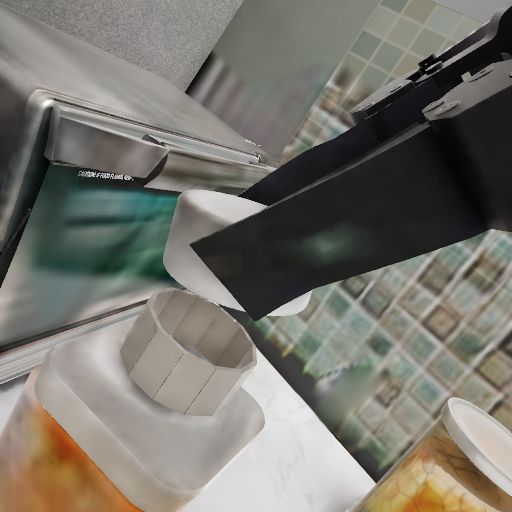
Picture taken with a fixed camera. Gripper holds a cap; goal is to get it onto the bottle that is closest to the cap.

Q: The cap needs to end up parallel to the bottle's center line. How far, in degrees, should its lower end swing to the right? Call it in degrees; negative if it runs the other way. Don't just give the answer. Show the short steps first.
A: Lower end at (235, 282)
10 mm back along its center line: (245, 249)
If it were straight, that would be at (254, 254)
The difference has a component of 9.3 px to the left
At about 3.59 px/mm, that's 9.3 / 3.59 = 2.6 mm
Its top leans asin(2.6 / 10) = 15° that way, so its lower end points to the right
So: -15
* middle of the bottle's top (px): (205, 327)
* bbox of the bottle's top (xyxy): [148, 287, 257, 372]
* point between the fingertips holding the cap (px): (221, 263)
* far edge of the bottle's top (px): (219, 306)
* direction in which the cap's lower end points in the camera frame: [-0.31, 0.91, 0.27]
